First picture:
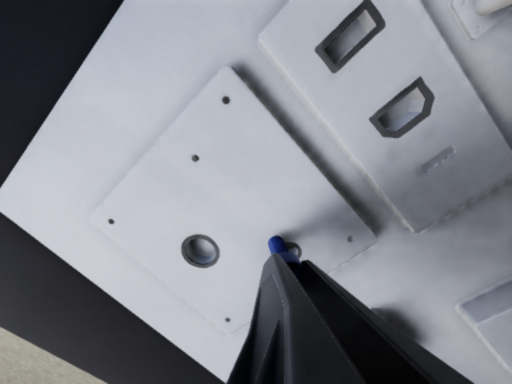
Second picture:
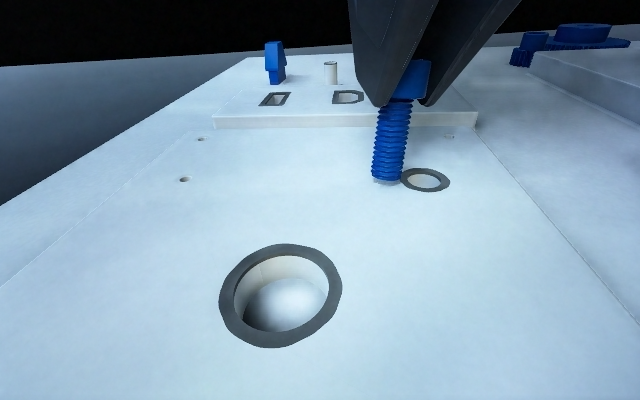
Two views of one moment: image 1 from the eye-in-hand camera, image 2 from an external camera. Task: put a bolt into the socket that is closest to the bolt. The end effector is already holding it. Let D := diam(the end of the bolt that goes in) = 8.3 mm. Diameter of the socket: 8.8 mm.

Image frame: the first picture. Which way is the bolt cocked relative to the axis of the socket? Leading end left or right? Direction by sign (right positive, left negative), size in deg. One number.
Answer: -12
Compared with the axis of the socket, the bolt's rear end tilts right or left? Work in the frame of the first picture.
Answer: Right
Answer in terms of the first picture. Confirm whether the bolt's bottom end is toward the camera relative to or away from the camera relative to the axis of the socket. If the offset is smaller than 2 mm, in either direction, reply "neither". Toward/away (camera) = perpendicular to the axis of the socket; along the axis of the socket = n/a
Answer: Toward
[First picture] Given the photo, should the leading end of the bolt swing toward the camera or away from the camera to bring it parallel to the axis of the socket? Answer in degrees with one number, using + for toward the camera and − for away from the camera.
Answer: 4
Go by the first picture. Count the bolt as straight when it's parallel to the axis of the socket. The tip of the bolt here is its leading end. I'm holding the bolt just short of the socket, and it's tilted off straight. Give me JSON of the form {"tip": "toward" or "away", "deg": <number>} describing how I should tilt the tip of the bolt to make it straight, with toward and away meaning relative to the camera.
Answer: {"tip": "toward", "deg": 4}
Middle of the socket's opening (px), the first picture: (289, 252)
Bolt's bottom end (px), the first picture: (275, 242)
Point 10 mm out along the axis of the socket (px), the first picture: (290, 264)
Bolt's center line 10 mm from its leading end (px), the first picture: (279, 252)
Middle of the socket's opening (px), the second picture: (423, 179)
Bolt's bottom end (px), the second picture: (385, 175)
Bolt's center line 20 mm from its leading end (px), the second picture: (396, 97)
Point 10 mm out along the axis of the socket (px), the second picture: (430, 145)
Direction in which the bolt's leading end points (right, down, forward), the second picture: [-0.04, 0.91, 0.41]
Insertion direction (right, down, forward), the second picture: [0.05, 0.81, 0.58]
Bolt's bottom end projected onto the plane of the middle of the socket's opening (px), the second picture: (385, 180)
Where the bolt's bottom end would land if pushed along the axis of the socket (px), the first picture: (275, 240)
